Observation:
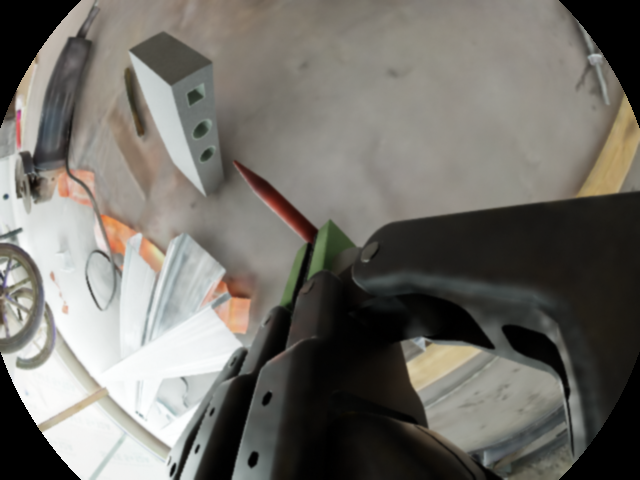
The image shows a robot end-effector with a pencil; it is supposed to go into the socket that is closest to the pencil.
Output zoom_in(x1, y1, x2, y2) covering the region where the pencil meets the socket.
zoom_in(150, 80, 290, 220)
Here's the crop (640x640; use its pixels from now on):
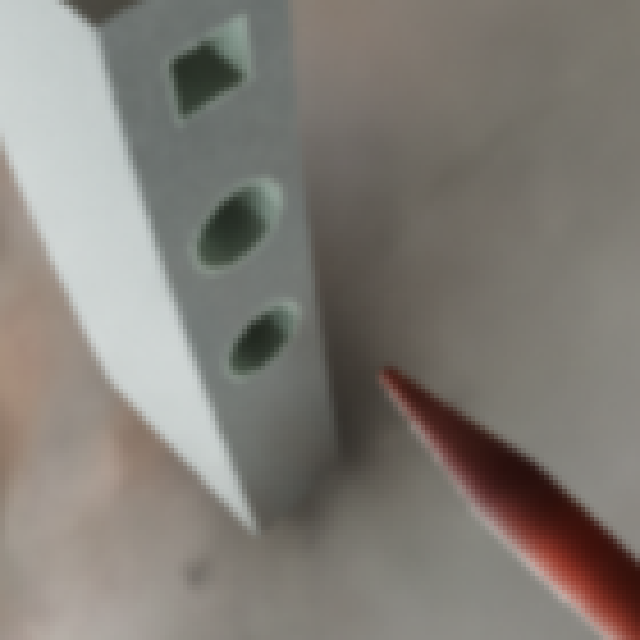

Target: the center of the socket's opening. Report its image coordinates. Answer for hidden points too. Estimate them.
(238, 226)

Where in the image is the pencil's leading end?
(382, 369)

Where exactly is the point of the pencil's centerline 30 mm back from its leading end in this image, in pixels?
(607, 584)

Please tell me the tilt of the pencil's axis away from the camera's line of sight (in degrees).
67 degrees

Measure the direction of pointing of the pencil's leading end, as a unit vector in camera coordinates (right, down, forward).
[-0.72, -0.69, -0.10]

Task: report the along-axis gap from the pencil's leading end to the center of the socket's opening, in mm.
27.3 mm

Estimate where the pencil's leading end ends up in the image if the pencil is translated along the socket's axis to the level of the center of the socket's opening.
(214, 212)

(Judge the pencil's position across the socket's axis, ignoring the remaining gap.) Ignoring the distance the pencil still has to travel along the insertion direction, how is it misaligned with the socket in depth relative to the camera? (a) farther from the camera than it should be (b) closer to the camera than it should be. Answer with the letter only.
b

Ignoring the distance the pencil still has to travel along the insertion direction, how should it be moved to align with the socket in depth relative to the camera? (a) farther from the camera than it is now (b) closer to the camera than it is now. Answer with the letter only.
a
